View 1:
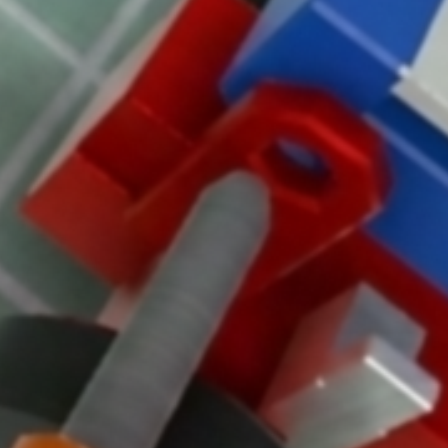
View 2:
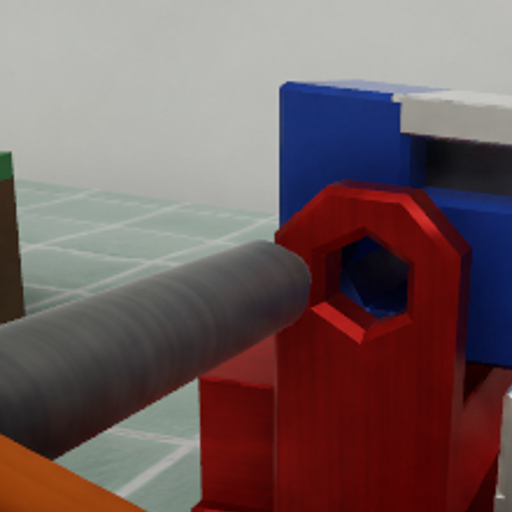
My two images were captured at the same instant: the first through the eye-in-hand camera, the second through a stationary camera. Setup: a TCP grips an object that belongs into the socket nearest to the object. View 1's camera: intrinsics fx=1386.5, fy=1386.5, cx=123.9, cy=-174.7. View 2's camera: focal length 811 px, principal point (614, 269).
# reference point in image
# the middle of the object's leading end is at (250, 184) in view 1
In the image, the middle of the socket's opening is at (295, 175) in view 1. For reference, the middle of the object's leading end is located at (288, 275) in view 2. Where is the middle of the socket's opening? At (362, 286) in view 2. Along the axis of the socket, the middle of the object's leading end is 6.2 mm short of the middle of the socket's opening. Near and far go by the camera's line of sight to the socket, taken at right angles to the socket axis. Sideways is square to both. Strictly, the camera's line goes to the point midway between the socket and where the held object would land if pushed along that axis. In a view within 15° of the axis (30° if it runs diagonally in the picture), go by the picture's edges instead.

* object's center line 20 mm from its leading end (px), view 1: (168, 330)
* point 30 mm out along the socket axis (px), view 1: (178, 397)
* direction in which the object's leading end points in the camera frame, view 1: [0.47, -0.55, 0.69]
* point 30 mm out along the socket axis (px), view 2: (169, 408)
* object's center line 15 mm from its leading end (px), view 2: (184, 321)
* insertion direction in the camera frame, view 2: [0.10, -0.24, 0.97]
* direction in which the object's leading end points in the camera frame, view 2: [0.11, -0.22, 0.97]
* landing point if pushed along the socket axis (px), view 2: (319, 260)
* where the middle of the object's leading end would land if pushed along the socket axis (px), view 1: (272, 144)

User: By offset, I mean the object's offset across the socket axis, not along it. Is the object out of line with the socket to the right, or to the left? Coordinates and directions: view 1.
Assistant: left

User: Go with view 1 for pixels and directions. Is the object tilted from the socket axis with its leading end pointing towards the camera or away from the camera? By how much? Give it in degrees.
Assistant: 1.1° away

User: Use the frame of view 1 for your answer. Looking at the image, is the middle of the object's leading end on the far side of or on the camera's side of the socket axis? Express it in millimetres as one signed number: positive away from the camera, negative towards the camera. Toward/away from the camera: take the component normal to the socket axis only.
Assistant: -3

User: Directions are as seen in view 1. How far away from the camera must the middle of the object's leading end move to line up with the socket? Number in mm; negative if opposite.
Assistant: 3

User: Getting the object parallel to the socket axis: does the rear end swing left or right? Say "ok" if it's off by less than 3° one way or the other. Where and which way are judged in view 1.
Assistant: ok

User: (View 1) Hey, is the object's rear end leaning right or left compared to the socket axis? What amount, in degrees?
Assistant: 0.4° left

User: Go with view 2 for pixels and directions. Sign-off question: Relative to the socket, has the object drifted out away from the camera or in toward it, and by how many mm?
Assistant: Out away from the camera, 2 mm

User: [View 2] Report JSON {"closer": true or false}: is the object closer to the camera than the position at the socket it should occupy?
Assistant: {"closer": false}
